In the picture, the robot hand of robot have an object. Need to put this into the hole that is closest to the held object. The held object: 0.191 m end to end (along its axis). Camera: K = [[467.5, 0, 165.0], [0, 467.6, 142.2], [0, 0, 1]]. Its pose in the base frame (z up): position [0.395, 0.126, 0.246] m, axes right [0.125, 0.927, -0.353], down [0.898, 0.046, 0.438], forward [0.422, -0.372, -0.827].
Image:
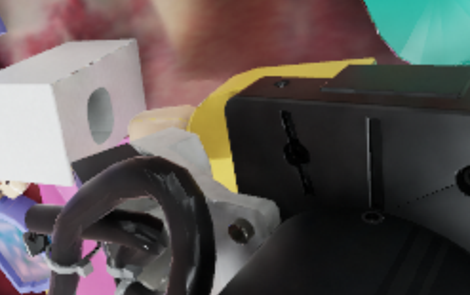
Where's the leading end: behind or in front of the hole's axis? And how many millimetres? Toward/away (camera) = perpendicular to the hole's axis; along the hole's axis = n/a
Behind, 6.9 mm
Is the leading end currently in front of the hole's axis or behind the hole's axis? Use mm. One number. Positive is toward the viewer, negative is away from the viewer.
-6.9
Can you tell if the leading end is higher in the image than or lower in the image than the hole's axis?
Lower
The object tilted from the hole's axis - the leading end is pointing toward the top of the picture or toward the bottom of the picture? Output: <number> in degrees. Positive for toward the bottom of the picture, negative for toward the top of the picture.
1
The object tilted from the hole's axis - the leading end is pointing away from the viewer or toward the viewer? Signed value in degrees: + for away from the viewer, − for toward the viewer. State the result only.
12
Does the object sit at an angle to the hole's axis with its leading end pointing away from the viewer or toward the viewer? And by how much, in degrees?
Away, 12 degrees
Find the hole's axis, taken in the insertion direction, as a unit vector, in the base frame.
[0.00, -1.00, 0.00]
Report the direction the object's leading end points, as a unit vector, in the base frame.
[0.10, -0.98, -0.19]
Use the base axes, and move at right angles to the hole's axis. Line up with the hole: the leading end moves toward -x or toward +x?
-x
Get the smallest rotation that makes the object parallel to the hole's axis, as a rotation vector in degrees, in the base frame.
[-11, 0, -6]
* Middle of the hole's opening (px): (101, 115)
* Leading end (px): (137, 133)
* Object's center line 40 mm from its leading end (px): (207, 135)
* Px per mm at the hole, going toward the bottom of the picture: 2.0
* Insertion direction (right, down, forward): [-0.93, -0.05, 0.37]
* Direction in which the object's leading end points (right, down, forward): [-0.83, -0.04, 0.56]
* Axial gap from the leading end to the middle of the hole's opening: 17.7 mm
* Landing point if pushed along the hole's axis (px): (107, 131)
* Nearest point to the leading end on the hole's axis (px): (132, 116)
